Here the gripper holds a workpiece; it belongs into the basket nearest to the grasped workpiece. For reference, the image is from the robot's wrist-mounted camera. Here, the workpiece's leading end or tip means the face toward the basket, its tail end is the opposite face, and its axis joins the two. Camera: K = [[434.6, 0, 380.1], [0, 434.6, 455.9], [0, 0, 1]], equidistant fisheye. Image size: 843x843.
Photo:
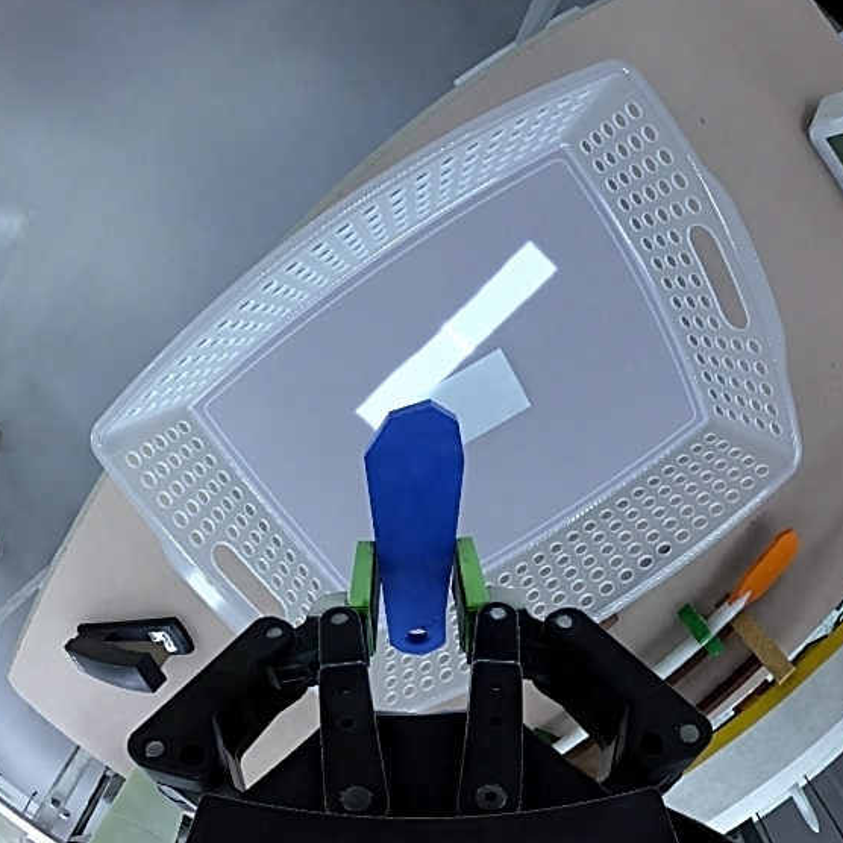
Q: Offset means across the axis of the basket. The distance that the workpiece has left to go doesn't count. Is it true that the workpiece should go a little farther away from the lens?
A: No
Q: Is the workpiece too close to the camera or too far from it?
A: Too far
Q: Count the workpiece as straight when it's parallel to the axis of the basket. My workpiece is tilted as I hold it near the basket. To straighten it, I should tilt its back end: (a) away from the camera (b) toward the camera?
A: b
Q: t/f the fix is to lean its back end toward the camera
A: true
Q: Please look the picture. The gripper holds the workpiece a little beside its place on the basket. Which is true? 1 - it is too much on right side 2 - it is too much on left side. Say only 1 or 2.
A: 2
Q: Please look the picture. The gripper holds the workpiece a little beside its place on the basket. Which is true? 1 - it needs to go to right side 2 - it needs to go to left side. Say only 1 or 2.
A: 1
